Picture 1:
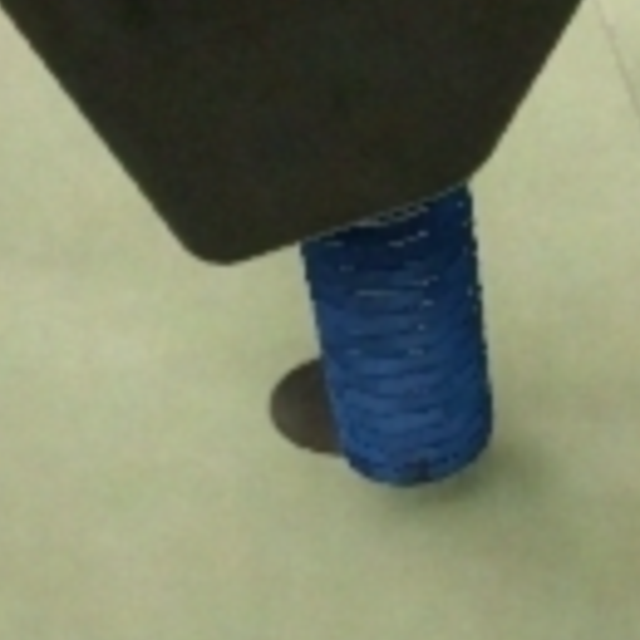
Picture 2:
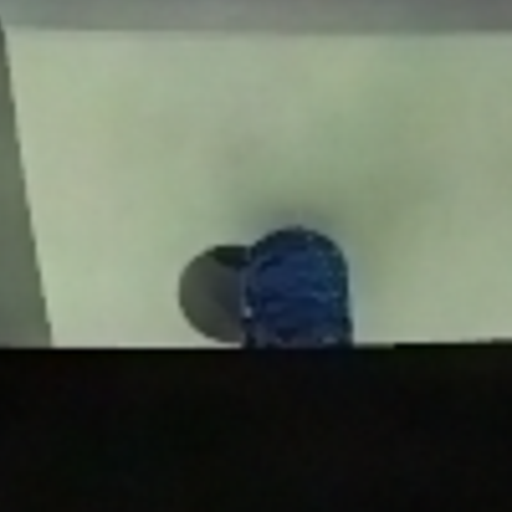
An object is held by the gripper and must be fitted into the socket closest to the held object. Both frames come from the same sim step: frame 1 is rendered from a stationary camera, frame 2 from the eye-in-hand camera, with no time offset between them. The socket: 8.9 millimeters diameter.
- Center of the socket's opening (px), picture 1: (351, 400)
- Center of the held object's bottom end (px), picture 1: (416, 431)
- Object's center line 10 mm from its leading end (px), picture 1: (393, 286)
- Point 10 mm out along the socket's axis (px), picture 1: (342, 250)
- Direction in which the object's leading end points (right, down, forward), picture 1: [0.09, 0.71, 0.70]
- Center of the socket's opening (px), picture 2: (235, 296)
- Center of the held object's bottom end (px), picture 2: (293, 268)
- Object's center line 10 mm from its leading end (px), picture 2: (296, 336)
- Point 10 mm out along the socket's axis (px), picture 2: (224, 353)
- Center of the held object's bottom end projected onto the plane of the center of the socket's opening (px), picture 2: (294, 260)
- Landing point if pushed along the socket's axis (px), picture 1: (416, 452)

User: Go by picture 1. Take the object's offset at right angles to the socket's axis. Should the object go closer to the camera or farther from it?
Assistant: Farther

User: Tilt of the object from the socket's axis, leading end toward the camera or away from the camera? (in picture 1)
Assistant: Away

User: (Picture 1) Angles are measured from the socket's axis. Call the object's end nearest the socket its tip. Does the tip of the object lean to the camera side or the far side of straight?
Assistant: It leans to the far side, by 5°.

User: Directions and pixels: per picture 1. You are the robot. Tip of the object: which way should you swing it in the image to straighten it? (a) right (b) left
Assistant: b
